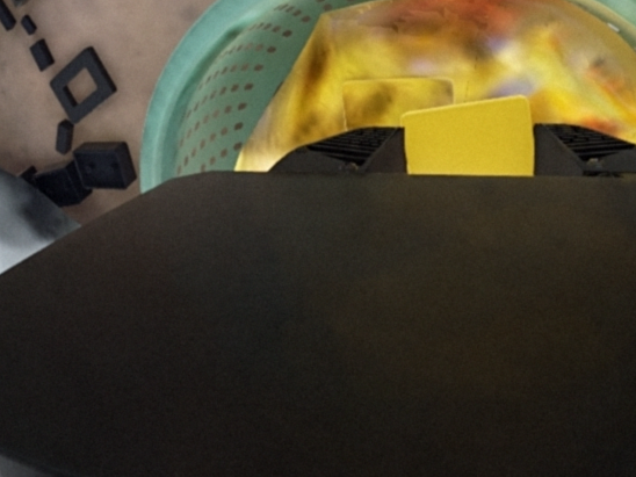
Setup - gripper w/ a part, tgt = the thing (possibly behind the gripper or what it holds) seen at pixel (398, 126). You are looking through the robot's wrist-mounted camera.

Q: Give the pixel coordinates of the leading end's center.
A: (471, 151)
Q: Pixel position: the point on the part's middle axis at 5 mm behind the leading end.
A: (470, 155)
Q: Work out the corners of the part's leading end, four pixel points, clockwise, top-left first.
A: (401, 112), (526, 94), (538, 190), (418, 207)
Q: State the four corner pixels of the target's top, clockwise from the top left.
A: (339, 86), (452, 82), (456, 164), (350, 166)
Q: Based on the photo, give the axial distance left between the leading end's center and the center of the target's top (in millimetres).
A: 19.1
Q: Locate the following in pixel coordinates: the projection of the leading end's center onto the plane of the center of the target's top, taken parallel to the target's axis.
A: (471, 128)
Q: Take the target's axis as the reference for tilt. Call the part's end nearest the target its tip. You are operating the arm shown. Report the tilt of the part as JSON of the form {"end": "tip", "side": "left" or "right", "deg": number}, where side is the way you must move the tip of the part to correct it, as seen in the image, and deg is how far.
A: {"end": "tip", "side": "left", "deg": 3}
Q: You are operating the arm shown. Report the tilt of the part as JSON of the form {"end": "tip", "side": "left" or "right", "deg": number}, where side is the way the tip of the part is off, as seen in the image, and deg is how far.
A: {"end": "tip", "side": "right", "deg": 3}
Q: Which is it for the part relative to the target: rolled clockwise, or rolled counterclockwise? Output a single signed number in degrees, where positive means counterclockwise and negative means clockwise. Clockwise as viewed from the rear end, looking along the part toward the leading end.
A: 7
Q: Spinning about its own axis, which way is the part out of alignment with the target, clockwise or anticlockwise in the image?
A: It's out anticlockwise.
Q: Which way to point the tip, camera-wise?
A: Toward the camera.
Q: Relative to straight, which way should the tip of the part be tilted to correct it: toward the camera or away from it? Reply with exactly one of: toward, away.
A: toward
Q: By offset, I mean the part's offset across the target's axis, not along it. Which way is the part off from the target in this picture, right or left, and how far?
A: Right, 25.7 mm
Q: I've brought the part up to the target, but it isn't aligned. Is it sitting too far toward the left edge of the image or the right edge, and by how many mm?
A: The right edge, 25.7 mm
